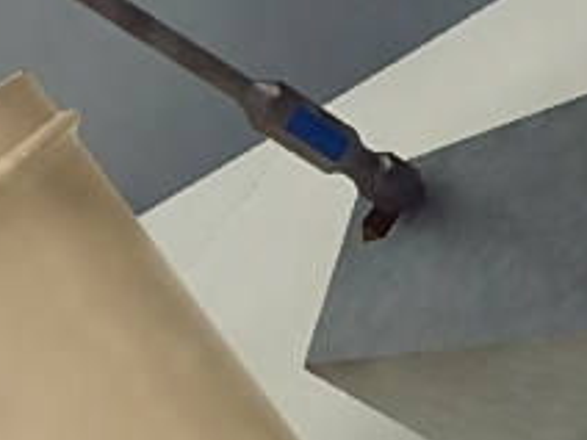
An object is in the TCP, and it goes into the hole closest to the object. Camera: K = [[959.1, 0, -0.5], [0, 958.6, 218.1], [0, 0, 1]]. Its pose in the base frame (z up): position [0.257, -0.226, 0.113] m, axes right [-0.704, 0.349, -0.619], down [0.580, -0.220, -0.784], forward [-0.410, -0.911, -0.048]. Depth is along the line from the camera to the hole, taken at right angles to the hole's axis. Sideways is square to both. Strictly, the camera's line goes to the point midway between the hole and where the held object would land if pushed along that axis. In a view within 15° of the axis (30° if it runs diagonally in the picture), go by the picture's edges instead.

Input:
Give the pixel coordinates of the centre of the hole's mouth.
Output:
(380, 219)
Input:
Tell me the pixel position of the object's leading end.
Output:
(409, 195)
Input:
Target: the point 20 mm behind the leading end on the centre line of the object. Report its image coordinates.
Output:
(294, 122)
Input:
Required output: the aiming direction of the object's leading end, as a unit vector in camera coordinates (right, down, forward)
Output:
[0.85, 0.48, 0.21]
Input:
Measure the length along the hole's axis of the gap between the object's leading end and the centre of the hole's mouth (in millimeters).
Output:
0 mm
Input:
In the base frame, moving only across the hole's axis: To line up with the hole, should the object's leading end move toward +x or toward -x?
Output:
+x
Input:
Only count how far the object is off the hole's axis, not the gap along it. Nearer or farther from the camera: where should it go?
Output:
farther
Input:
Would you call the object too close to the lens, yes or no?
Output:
Yes
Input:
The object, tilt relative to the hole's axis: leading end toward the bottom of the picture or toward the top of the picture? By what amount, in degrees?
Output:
0 deg
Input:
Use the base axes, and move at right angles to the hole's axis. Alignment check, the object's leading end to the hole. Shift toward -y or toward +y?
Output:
-y
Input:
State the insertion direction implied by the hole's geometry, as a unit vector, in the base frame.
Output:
[-0.40, 0.00, -0.91]
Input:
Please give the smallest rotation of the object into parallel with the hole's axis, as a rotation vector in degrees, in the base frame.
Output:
[0, 0, 0]
